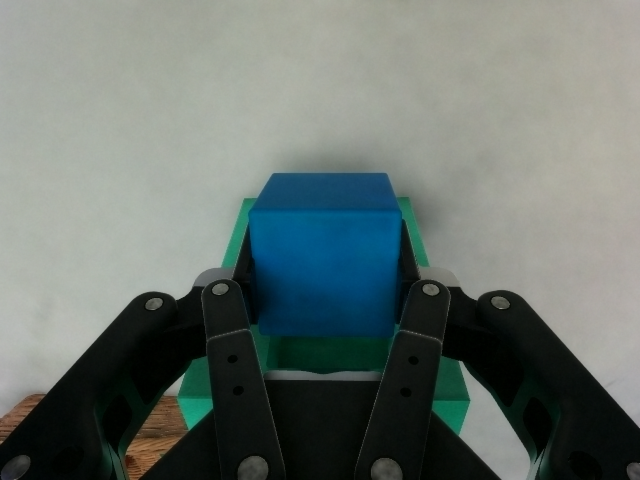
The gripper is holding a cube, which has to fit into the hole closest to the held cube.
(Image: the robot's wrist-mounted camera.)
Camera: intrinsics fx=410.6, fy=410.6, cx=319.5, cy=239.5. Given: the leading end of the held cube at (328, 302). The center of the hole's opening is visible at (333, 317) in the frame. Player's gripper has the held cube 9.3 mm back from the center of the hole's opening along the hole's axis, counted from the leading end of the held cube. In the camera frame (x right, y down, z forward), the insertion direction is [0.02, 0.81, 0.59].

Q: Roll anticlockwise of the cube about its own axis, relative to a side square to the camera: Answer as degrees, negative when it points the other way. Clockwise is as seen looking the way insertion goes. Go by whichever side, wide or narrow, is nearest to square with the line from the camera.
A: -2
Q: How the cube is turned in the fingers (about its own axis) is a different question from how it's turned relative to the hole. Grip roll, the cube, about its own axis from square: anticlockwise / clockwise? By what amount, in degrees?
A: clockwise, 1 degree
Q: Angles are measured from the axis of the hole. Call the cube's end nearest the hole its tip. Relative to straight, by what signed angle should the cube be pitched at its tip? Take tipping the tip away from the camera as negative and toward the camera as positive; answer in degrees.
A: -12°
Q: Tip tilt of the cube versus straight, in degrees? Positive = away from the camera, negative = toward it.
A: -12°
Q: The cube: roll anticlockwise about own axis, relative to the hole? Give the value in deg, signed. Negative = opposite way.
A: -2
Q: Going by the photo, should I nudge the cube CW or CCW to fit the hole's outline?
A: Nudge it 2° CCW.
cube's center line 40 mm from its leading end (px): (327, 212)
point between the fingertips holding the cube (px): (327, 234)
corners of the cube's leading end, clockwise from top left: (278, 273), (382, 274), (394, 339), (258, 337)
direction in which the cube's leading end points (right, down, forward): [0.02, 0.91, 0.40]
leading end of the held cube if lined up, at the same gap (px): (333, 302)
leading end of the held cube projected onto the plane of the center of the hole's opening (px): (328, 317)
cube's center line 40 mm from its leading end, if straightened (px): (327, 223)
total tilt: 12 degrees
